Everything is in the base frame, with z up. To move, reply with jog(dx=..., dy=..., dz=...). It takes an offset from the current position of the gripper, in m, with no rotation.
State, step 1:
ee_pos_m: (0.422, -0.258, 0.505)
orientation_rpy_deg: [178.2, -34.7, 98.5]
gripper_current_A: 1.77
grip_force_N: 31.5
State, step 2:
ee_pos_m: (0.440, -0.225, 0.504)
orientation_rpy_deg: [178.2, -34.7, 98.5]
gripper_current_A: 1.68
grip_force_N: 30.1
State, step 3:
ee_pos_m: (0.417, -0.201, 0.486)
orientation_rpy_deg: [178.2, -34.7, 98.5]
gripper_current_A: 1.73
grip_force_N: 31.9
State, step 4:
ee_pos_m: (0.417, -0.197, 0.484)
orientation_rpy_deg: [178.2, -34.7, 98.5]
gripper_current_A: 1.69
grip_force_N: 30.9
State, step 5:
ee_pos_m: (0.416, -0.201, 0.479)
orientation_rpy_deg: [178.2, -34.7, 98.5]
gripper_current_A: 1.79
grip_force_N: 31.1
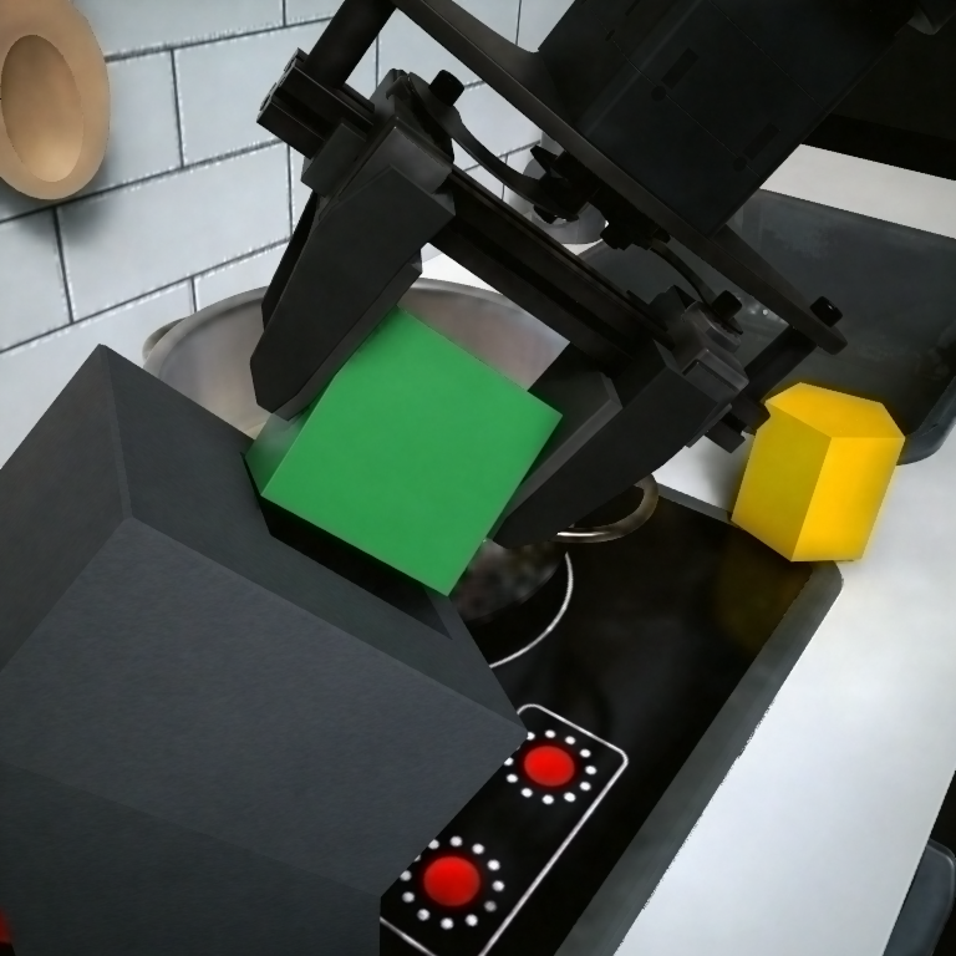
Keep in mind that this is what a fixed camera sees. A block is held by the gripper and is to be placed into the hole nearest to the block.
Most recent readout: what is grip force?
31.1 N
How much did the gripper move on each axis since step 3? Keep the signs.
(-0.001, 0.000, -0.007)
